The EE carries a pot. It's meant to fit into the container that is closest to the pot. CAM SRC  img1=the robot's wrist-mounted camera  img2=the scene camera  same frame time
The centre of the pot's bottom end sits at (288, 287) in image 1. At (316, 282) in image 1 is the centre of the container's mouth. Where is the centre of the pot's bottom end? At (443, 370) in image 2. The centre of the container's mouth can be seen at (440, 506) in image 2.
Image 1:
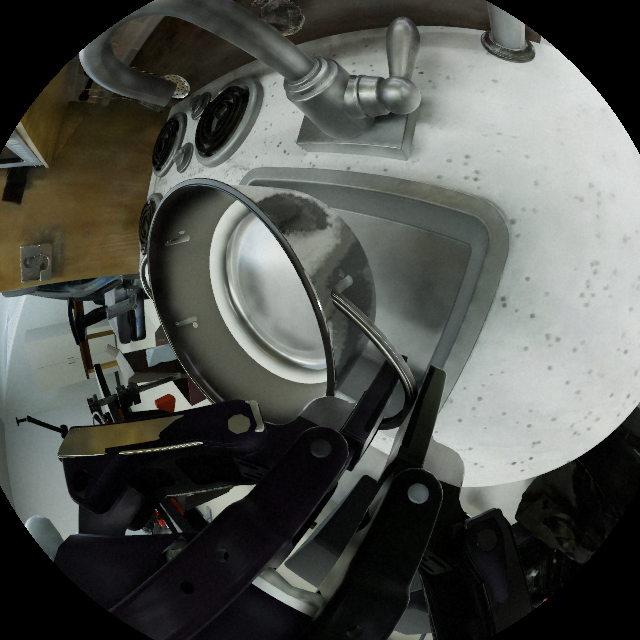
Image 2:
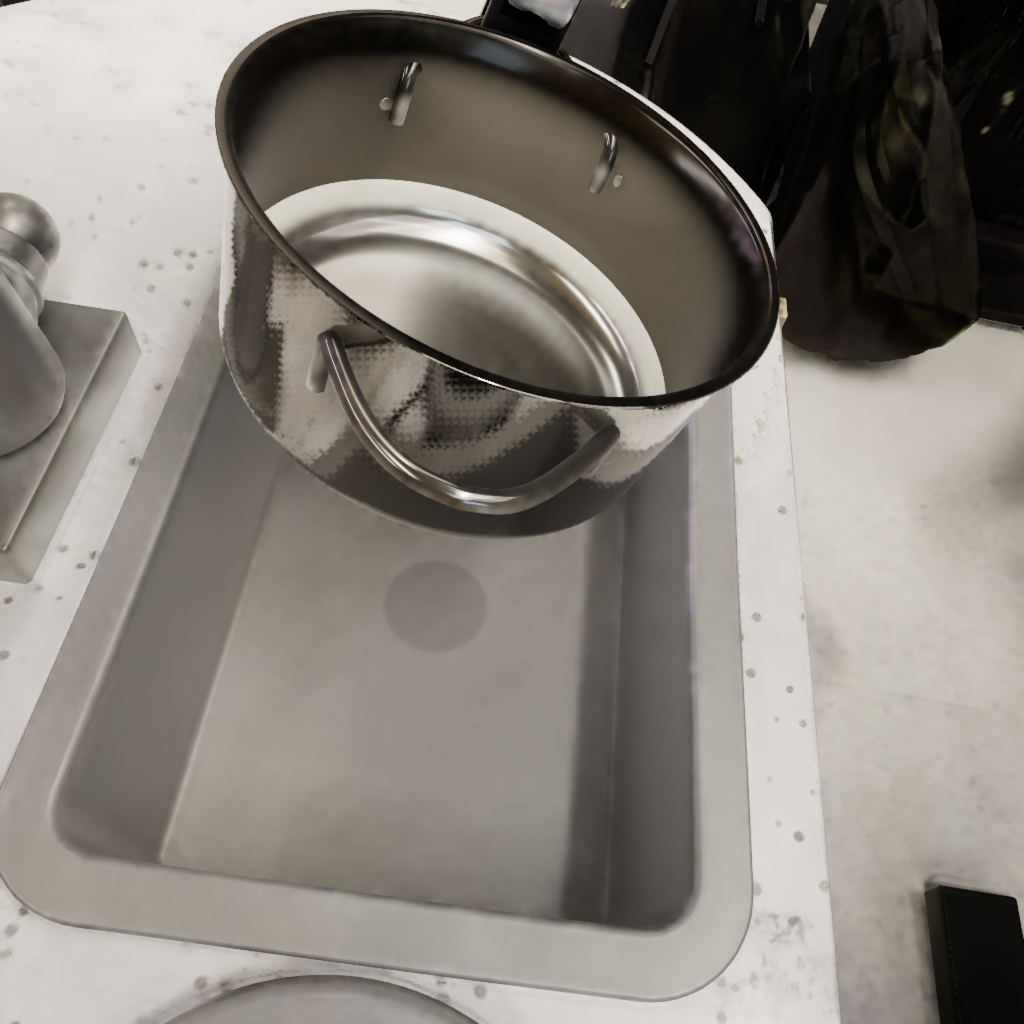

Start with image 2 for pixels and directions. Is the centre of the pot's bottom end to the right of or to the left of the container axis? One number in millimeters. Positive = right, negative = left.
-1.9

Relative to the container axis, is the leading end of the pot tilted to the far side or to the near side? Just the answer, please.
Near side

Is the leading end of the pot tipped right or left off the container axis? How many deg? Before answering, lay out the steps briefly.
Leading end at (443, 370)
50 mm back along its center line: (505, 221)
If it were straight, that would be at (454, 219)
The difference has a component of 51.9 px right
At about 4.42 px/mm, that's 51.9 / 4.42 = 11.7 mm
Its back end leans asin(11.7 / 50) = 14° that way, so its leading end points left
So: 14 degrees left

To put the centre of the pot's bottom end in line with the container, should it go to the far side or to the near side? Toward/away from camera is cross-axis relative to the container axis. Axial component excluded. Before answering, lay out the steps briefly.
Image 2: leading end at (443, 370), container at (440, 506)
Image 1: leading end at (288, 287), container at (316, 282)
Let g be the gap along the axis, d the offset away from image 2's camera, and s the offset to the right in image 2
s ≈ -1.9 mm
In image 2 it looks 36.7 mm out along the axis: 0.55 g + 0.83 d + 0.01 s = 36.7
In image 1 it looks 17.1 mm out along the axis: 0.56 g - 0.79 d + 0.23 s = 17.1
Solving: g = 48.4 mm, d = 12.1 mm
So: Near side
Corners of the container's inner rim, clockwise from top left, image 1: (247, 179), (495, 224), (408, 430), (223, 319)
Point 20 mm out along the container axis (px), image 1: (300, 284)
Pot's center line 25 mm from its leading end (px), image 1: (259, 301)
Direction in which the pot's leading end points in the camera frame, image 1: [0.52, -0.40, 0.75]
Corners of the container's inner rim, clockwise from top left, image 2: (276, 228), (691, 294), (695, 940), (34, 850)
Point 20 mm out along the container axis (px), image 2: (443, 468)
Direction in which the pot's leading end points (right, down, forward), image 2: [-0.34, 0.56, 0.75]
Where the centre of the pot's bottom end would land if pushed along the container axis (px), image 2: (436, 474)
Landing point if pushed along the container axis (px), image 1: (329, 283)

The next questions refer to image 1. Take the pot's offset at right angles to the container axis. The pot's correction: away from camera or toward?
Away from the camera.
